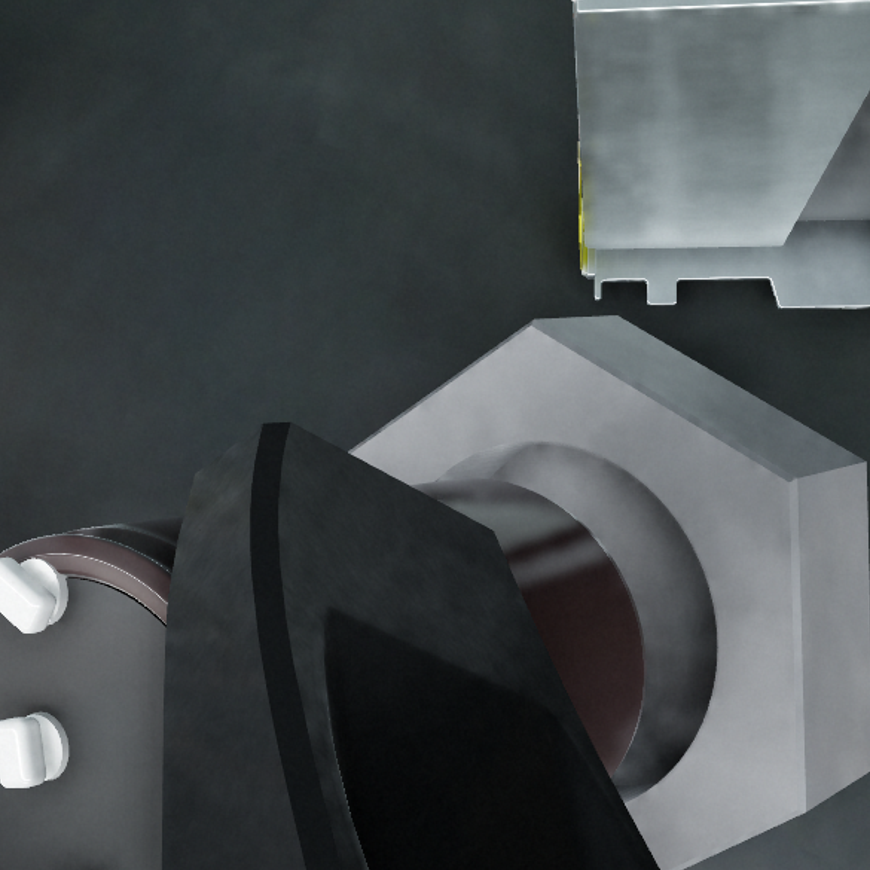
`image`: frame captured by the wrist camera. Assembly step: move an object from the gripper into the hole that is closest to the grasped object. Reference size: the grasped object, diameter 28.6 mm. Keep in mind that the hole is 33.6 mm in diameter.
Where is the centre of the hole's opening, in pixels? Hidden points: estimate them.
[541, 628]
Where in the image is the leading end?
[490, 652]
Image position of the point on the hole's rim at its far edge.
[395, 675]
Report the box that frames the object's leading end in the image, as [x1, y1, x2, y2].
[345, 478, 652, 827]
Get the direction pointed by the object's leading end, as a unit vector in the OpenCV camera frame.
[0.58, -0.04, 0.81]
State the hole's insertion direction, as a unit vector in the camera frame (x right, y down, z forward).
[0.59, -0.07, 0.80]
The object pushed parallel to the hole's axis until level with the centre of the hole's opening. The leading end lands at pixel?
[582, 622]
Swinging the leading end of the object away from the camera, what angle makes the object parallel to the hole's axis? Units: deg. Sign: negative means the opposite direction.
-1
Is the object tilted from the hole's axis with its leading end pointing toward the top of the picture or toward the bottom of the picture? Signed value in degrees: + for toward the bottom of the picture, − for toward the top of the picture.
1
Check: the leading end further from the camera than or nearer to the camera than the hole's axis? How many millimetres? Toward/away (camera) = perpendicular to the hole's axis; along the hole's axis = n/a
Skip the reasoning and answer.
Nearer, 4.1 mm
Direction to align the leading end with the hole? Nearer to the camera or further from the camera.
Further
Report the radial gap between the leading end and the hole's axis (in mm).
4.2 mm
